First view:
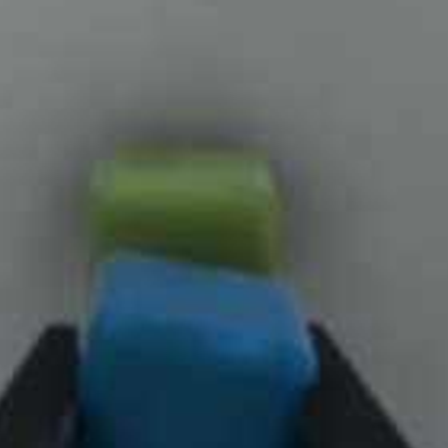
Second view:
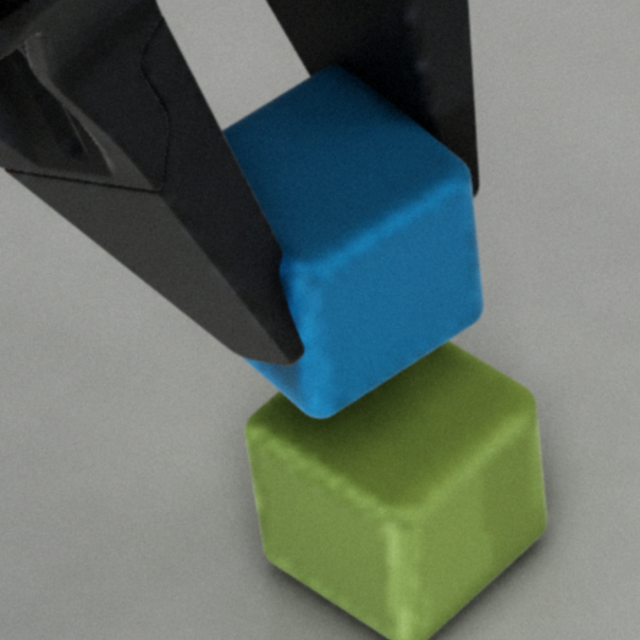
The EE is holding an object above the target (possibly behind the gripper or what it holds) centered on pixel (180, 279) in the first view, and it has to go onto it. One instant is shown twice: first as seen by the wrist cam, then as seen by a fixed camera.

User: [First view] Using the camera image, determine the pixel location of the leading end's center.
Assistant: (182, 350)

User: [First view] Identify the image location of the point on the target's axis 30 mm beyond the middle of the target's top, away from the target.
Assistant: (185, 363)

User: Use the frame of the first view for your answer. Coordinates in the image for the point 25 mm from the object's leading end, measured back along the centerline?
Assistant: (184, 434)

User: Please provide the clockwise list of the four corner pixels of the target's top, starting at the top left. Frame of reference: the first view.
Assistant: (91, 192), (275, 196), (267, 363), (90, 358)

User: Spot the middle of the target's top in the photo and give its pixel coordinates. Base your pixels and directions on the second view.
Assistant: (388, 403)

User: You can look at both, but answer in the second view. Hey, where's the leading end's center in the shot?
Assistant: (338, 319)

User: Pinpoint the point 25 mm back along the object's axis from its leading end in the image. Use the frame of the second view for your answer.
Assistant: (318, 169)

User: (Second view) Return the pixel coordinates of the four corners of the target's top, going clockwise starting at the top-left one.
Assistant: (239, 418), (382, 294), (537, 388), (394, 516)

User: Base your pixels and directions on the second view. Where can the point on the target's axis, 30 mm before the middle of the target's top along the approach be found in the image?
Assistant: (365, 228)

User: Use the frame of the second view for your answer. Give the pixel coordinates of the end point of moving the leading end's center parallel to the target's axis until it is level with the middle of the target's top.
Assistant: (347, 379)

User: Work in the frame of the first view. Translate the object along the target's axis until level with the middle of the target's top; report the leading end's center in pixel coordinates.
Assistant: (180, 321)

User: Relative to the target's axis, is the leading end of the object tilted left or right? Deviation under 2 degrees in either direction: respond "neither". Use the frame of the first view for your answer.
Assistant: neither

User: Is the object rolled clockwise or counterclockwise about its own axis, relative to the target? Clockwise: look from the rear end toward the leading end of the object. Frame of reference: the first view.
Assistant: Clockwise

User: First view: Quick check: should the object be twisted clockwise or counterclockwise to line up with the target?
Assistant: counterclockwise

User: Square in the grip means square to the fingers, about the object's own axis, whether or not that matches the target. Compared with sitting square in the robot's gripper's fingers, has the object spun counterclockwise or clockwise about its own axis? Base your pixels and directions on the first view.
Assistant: Clockwise

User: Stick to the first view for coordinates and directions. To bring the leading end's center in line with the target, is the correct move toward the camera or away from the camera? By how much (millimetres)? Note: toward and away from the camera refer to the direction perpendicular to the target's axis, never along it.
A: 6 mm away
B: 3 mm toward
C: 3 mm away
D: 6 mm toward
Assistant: D

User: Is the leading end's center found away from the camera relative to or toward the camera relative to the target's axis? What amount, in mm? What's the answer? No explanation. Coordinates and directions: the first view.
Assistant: Away, 6 mm

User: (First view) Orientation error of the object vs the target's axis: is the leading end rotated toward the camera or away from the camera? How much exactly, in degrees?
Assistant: 0 degrees
